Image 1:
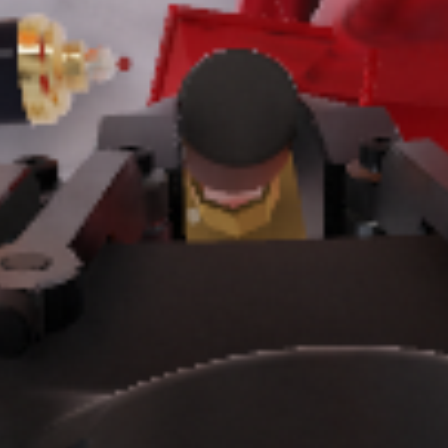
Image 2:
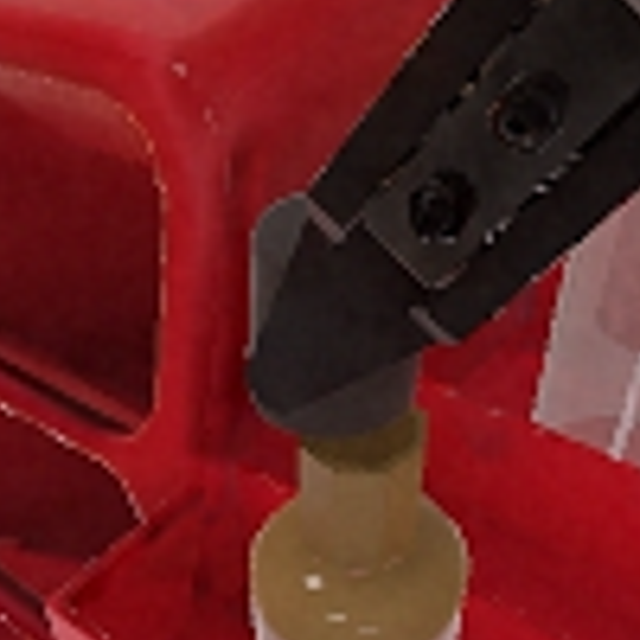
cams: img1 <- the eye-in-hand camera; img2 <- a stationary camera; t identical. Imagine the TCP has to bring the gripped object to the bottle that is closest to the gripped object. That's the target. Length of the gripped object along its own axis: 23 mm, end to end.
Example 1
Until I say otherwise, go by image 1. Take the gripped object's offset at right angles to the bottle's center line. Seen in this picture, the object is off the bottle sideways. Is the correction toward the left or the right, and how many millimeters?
Toward the left, 1.4 mm

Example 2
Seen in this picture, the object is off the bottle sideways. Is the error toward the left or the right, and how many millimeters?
Toward the right, 1.4 mm

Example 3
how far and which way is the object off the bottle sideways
1.4 mm right

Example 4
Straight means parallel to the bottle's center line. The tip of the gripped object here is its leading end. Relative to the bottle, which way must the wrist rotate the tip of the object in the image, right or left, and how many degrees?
Right, 4 degrees

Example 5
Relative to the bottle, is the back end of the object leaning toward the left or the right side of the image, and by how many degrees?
Toward the right side, 4 degrees

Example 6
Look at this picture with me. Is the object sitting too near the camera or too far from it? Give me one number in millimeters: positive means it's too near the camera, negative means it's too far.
-5.1 mm

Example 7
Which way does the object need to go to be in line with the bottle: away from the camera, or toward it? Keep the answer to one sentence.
It needs to go toward the camera.

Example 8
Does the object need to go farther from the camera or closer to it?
Closer to the camera, by 5.1 mm.
